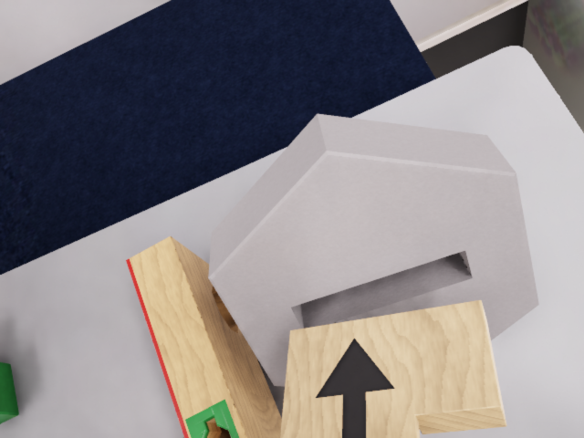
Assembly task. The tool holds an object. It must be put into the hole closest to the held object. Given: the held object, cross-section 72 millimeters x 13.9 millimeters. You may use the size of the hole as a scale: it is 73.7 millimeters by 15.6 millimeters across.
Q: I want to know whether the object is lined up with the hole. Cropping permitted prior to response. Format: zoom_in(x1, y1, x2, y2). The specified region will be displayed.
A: zoom_in(240, 118, 560, 438)
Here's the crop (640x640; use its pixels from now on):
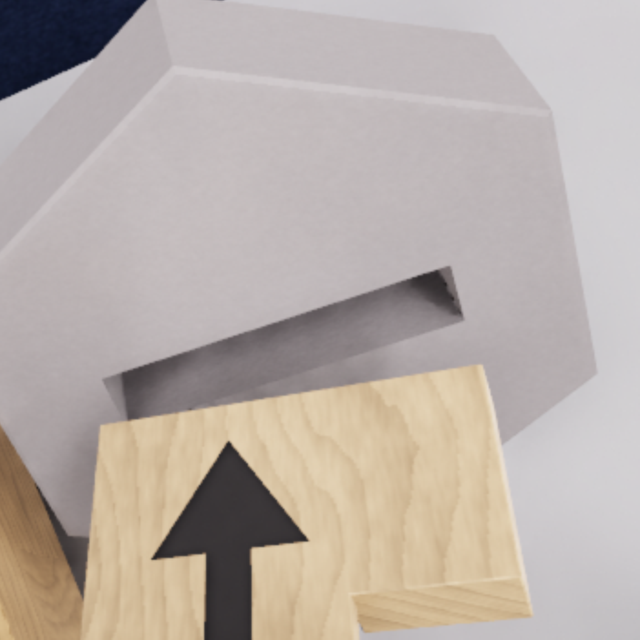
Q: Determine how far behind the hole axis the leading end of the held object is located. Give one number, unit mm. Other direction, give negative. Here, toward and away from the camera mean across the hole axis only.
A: -4.5
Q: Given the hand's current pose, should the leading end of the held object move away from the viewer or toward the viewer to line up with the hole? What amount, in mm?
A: away, 4.5 mm
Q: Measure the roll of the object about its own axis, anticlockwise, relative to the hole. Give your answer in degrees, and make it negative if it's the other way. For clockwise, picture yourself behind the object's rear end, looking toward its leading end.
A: 1
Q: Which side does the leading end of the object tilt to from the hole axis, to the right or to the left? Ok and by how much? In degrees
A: right, 11°
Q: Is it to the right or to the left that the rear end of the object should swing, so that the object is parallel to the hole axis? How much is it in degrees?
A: right, 11°
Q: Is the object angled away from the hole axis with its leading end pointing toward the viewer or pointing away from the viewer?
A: toward
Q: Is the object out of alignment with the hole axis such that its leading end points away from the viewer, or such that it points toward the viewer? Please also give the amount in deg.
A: toward, 8°
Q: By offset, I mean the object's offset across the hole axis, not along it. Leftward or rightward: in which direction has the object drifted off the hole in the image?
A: Leftward
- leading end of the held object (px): (290, 416)
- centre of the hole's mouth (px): (282, 350)
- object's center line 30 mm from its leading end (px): (297, 564)
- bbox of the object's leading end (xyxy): [99, 362, 494, 462]
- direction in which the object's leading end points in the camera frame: [0.08, -0.71, 0.70]
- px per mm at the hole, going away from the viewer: 3.6
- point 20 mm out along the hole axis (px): (302, 419)
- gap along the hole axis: 22.6 mm
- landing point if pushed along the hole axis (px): (268, 336)
